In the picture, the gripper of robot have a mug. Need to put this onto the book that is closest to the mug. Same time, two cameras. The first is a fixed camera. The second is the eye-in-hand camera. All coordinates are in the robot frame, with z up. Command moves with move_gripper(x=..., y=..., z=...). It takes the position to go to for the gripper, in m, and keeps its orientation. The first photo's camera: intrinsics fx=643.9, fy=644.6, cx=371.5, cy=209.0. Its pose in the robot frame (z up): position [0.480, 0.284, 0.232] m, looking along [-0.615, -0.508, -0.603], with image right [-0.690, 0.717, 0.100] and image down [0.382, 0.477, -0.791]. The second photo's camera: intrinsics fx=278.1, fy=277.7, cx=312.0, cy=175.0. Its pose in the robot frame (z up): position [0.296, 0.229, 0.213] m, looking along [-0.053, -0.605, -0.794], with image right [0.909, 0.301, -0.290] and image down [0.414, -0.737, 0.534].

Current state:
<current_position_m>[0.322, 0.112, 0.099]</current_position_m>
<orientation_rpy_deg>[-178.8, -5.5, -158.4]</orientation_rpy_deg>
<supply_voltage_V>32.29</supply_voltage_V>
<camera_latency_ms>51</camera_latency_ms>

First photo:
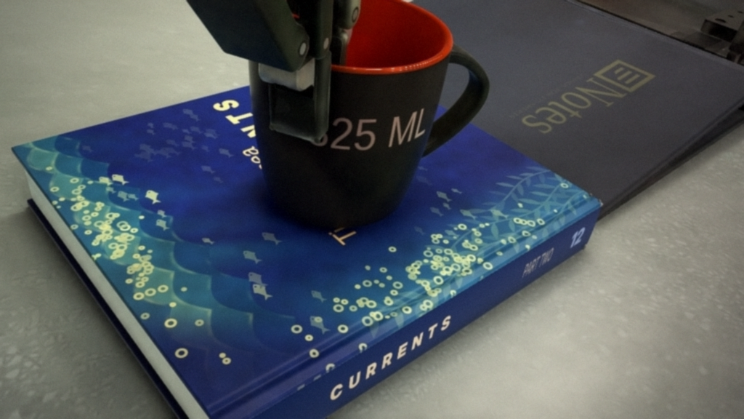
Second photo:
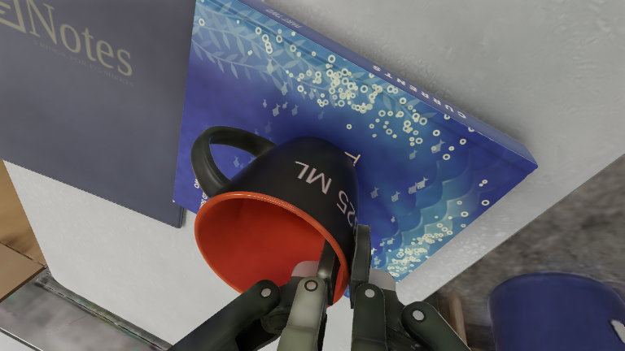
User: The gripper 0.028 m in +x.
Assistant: move_gripper(x=0.350, y=0.112, z=0.099)
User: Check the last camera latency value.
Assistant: 51 ms
